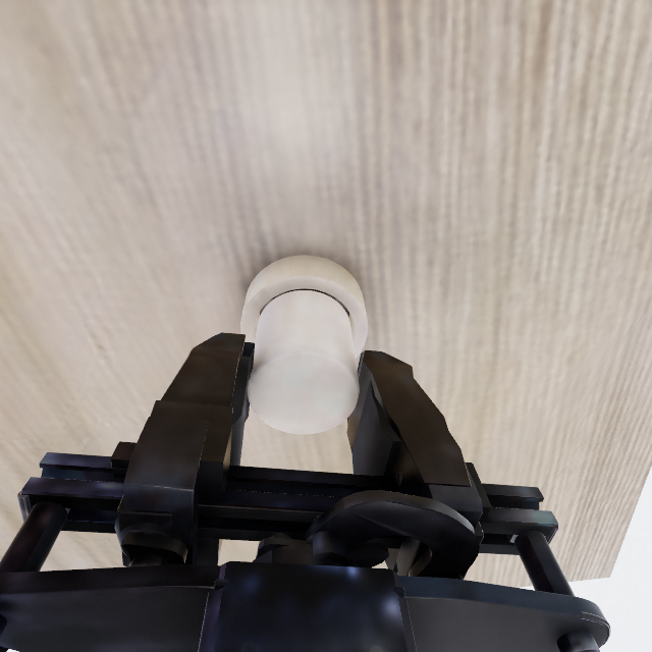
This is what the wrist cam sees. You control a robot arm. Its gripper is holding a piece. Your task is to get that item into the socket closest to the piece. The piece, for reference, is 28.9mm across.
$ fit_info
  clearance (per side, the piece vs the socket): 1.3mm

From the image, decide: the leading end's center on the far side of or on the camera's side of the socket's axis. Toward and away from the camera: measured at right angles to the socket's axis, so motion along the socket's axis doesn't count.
Camera's side
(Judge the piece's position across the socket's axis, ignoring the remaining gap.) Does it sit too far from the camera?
No.
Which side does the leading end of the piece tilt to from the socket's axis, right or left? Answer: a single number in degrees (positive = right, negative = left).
0
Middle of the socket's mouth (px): (304, 332)
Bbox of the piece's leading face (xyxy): [257, 289, 350, 366]
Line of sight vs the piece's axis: 34°
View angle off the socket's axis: 35°
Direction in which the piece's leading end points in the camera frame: [-0.03, -0.55, 0.83]
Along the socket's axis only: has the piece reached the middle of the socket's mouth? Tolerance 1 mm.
No
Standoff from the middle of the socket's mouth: 3.8 mm
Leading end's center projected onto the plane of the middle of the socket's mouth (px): (304, 323)
